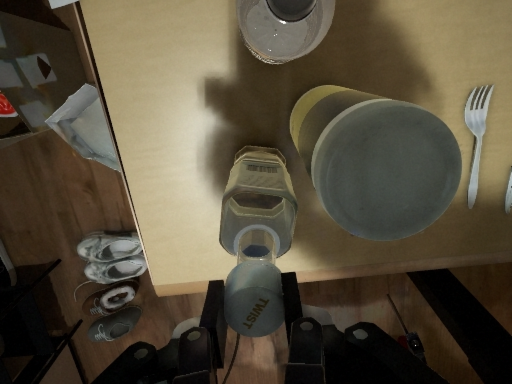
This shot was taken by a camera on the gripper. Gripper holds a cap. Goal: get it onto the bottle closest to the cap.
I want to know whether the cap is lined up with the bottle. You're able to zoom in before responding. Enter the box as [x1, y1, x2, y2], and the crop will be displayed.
[200, 180, 340, 320]
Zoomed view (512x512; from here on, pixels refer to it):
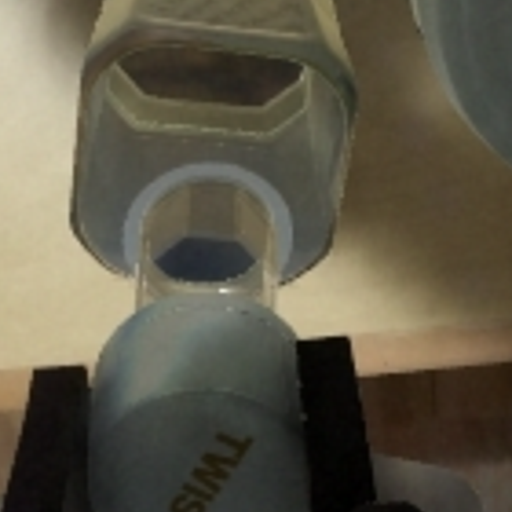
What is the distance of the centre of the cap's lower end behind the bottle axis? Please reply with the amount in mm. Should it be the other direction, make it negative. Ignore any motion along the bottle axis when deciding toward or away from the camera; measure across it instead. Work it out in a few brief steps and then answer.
Leading end at (202, 388), bottle at (206, 295)
Gap along the axis ≈ 38.1 mm
Pushed straight on, it lands at (205, 257)
Its miss has a component of 38.8 px toward the viewer
Scale that way ≈ 5.1 px/mm
Offset = 38.8 / 5.1 = 7.6 mm
Answer: -7.6
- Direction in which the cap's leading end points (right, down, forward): [0.01, -0.32, 0.95]
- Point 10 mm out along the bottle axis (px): (206, 327)
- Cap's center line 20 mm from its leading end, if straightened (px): (200, 481)
